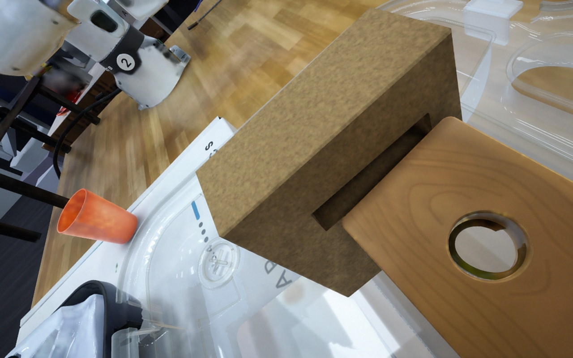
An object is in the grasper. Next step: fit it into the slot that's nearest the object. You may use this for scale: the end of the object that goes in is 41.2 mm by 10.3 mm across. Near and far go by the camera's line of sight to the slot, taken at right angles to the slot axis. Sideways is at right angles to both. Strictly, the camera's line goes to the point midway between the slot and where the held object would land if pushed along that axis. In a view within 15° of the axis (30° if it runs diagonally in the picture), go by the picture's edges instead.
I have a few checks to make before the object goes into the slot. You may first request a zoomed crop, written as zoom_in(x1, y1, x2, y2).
zoom_in(233, 10, 573, 350)
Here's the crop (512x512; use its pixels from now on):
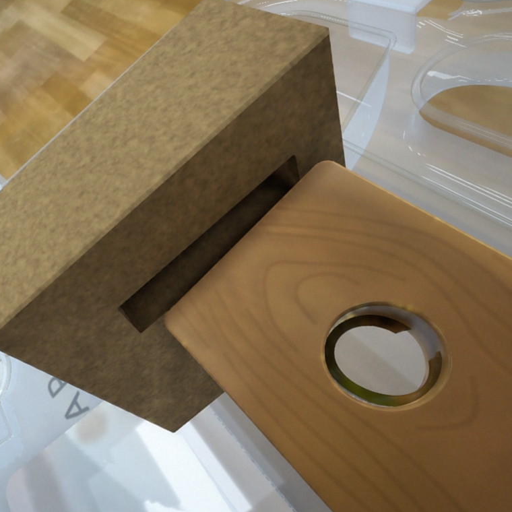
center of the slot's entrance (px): (211, 250)
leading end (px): (236, 248)
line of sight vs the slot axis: 57 degrees
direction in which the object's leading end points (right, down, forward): [-0.54, -0.61, 0.59]
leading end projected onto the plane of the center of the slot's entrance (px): (225, 239)
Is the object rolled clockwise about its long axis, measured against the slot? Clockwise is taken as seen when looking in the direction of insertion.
no
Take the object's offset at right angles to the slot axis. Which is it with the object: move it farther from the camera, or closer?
Move it closer to the camera, 0.8 mm.
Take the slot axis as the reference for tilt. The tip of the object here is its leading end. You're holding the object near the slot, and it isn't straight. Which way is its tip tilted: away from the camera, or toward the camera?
toward
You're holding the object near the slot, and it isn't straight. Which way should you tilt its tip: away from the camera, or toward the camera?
away
